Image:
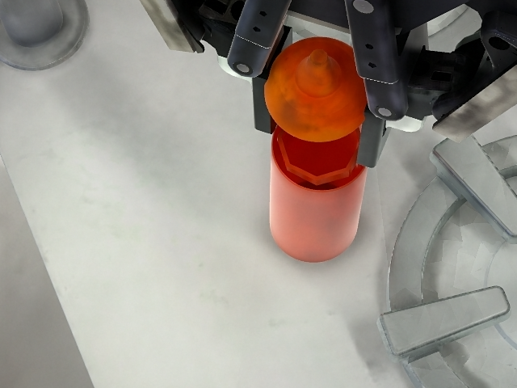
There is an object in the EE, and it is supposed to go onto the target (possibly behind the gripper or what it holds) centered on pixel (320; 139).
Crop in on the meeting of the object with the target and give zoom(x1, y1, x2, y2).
zoom(210, 0, 460, 250)
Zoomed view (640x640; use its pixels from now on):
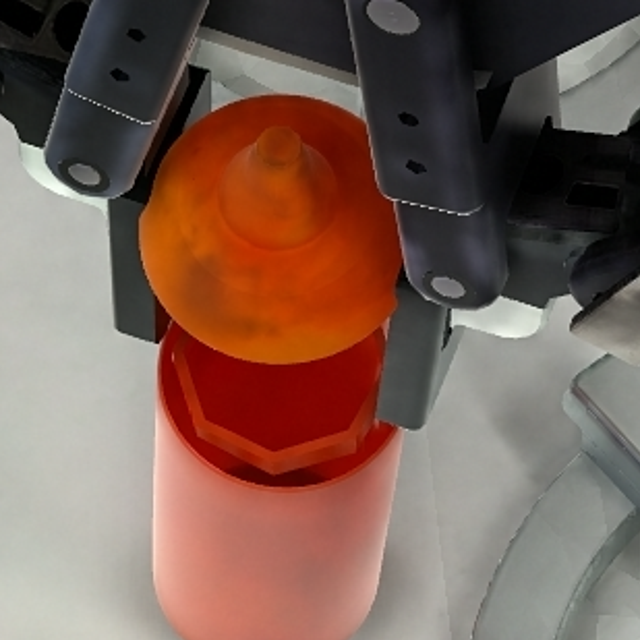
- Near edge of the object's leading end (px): [290, 365]
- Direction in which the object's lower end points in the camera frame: [0.09, 0.29, 0.95]
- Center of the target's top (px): [283, 358]
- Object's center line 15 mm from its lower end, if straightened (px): [277, 178]

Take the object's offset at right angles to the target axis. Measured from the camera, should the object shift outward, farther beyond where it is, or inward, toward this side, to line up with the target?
Inward

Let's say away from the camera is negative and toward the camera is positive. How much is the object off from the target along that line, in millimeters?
-3.0 mm

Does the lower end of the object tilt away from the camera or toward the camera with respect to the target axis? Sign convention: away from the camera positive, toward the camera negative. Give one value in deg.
+4
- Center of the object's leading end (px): [280, 231]
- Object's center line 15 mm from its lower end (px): [274, 186]
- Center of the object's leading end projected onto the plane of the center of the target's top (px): [288, 337]

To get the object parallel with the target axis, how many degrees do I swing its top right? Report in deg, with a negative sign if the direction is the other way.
+1
